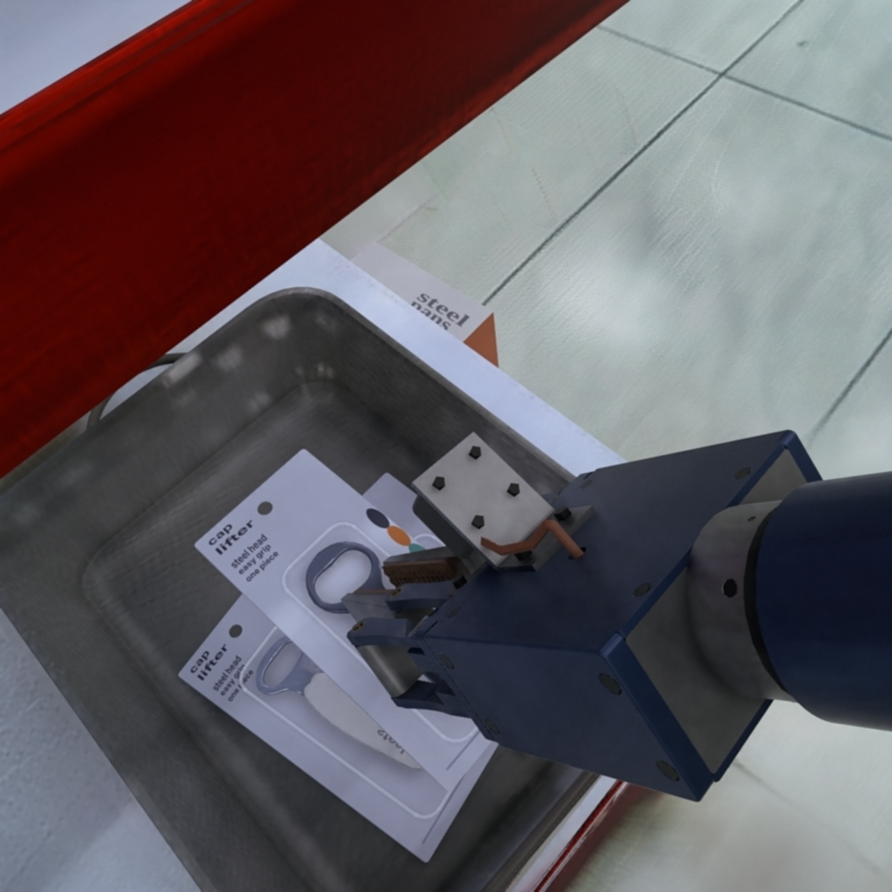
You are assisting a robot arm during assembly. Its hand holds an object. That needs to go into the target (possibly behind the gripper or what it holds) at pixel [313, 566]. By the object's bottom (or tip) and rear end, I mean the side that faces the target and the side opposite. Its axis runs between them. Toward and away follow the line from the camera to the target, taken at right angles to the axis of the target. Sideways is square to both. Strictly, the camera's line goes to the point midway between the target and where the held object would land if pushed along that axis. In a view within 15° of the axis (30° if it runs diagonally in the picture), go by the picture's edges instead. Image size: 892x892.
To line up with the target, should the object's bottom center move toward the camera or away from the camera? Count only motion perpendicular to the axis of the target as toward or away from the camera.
away
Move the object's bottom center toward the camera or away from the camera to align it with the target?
away
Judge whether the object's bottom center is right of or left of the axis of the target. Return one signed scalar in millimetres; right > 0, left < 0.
13.0
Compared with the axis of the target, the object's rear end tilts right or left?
right
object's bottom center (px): x=367, y=599
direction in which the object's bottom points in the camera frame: [0.05, 0.53, 0.85]
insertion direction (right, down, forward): [0.11, 0.51, 0.85]
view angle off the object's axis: 23°
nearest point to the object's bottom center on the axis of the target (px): x=305, y=555
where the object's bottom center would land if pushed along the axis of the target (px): x=372, y=609
